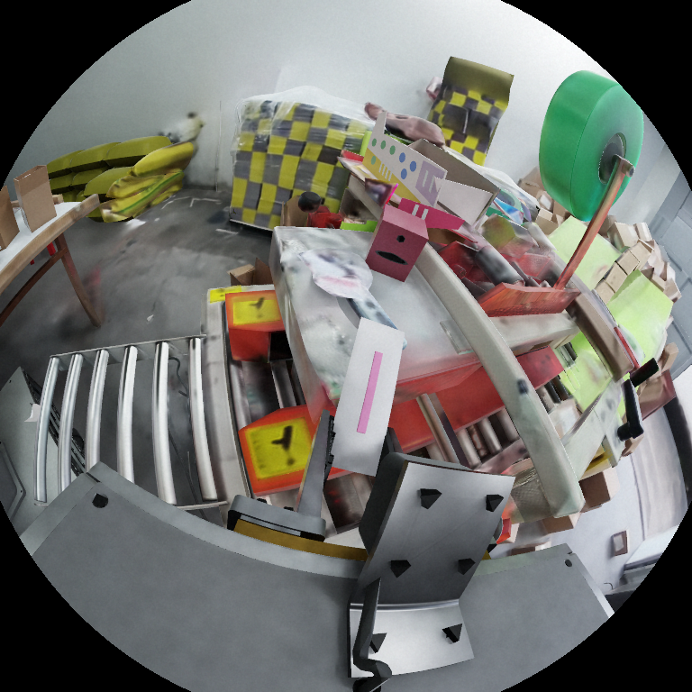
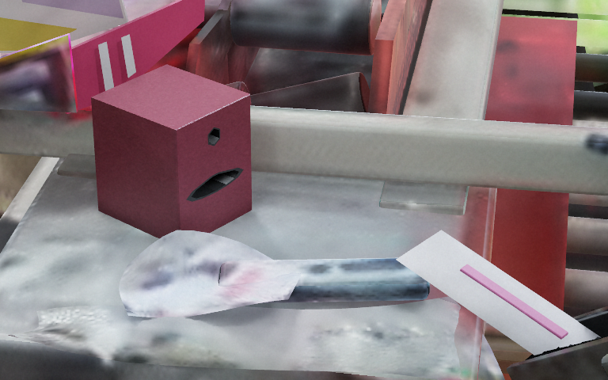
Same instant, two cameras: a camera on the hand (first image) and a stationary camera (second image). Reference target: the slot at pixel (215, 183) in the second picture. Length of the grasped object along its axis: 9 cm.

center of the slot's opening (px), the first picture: (391, 257)
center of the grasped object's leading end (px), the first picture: (383, 324)
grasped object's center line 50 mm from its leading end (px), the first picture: (367, 400)
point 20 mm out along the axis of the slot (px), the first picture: (391, 267)
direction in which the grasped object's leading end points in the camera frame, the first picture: [0.24, -0.87, 0.43]
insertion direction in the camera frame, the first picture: [0.18, -0.75, 0.64]
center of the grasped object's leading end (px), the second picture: (418, 244)
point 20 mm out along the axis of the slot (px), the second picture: (249, 197)
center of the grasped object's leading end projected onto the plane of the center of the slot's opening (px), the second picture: (205, 160)
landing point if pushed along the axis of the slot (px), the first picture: (391, 244)
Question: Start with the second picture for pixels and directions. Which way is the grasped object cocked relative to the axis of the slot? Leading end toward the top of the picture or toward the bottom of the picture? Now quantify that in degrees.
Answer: up, 12°
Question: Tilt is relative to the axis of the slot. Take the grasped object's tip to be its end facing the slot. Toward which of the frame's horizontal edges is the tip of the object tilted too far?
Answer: Toward the top edge
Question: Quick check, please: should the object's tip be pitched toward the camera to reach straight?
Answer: No
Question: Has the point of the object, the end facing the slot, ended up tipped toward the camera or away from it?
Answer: Toward the camera
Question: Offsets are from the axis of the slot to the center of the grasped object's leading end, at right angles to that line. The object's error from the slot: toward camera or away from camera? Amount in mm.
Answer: Toward camera, 12.5 mm.
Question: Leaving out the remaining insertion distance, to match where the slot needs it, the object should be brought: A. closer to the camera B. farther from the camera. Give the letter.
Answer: B
